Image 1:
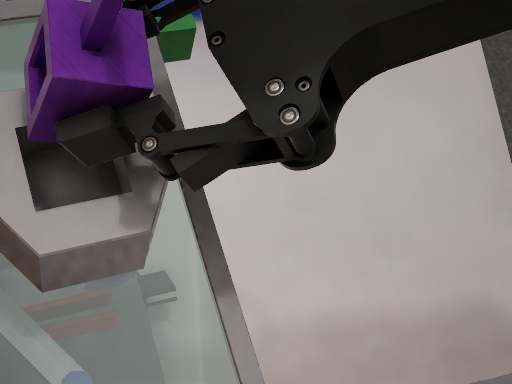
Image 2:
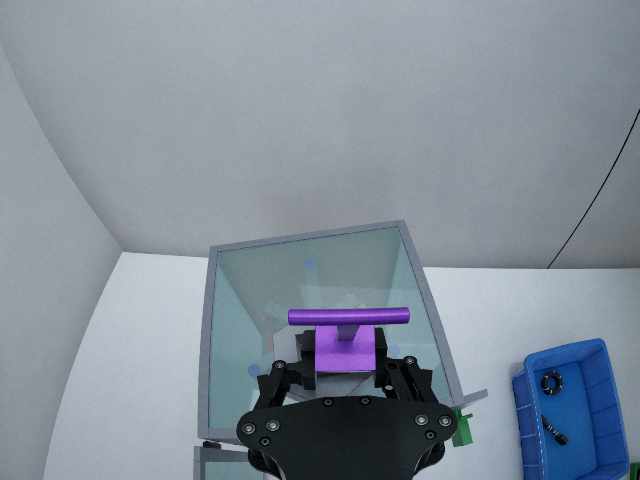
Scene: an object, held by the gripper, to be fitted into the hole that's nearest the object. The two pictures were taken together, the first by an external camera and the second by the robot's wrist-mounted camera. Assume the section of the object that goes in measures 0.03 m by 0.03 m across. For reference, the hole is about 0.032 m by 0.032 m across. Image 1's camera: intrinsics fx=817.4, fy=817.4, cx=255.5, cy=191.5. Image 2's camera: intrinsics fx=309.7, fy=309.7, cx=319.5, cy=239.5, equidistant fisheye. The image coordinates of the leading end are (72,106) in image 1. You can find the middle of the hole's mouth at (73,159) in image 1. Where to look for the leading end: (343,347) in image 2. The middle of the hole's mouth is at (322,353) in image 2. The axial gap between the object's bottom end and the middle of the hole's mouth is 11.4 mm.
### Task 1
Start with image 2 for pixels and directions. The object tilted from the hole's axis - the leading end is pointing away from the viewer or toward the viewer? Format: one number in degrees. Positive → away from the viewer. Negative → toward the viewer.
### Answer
14

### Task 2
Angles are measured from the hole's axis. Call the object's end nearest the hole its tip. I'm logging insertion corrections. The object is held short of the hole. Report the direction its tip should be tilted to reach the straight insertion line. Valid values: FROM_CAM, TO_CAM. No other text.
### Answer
TO_CAM

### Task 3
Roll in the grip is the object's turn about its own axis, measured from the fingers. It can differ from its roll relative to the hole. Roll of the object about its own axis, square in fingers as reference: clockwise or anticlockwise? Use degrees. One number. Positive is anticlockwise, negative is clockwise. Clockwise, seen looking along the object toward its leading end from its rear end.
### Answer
-1

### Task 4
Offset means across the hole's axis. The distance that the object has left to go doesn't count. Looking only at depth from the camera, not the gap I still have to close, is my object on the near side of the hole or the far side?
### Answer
It's on the near side.

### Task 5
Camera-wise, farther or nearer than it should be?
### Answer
Nearer

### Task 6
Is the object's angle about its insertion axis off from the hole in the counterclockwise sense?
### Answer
No.

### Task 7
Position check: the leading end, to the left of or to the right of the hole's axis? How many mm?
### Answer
right, 13 mm

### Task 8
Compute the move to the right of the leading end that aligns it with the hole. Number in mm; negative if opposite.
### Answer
-13
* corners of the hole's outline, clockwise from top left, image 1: (14,127), (108,111), (132,191), (35,211)
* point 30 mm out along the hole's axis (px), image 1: (73,111)
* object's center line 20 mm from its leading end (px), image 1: (88,69)
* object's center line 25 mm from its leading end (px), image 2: (344,343)
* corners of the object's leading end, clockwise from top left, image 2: (318,323), (367,323), (368,371), (318,372)
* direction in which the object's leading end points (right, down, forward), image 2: [0.05, 0.43, 0.90]
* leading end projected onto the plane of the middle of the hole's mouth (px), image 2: (343,353)
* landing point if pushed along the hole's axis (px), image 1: (71,124)

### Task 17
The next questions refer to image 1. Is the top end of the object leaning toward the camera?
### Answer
No

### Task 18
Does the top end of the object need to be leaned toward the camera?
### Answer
Yes
